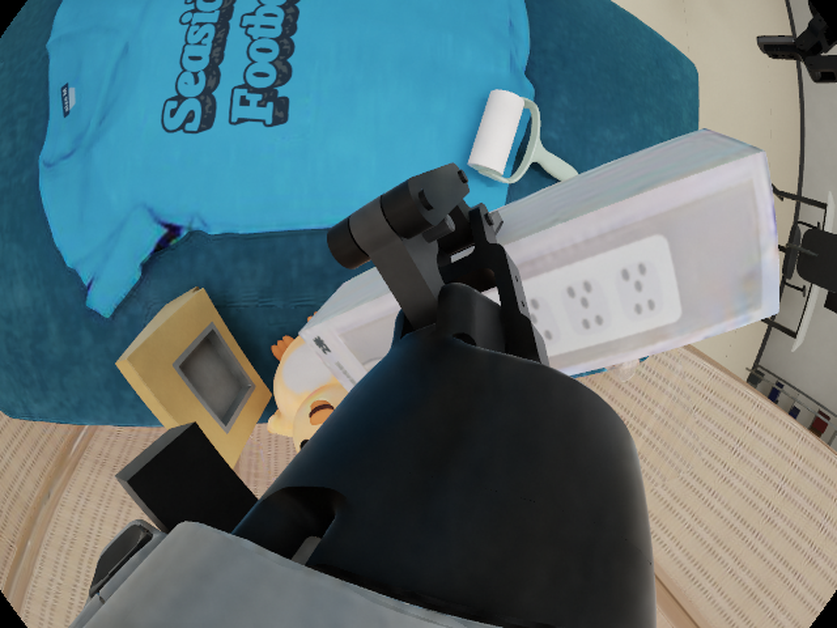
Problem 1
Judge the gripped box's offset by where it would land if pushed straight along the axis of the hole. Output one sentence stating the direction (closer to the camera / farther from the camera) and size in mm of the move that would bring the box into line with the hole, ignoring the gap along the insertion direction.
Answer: Move it 14.2 mm farther from the camera.

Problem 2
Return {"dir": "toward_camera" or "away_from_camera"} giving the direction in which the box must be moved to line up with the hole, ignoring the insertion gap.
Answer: {"dir": "away_from_camera"}

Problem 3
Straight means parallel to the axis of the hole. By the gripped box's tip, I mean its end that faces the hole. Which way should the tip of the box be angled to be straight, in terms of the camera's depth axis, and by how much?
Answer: Toward the camera, 20°

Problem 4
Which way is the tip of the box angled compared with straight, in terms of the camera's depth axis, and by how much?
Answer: Away from the camera, 20°

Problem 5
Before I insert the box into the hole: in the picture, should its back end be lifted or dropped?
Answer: Dropped

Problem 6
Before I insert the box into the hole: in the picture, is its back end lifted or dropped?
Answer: Lifted

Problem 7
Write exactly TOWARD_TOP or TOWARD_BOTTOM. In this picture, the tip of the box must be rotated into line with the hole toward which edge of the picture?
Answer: TOWARD_TOP
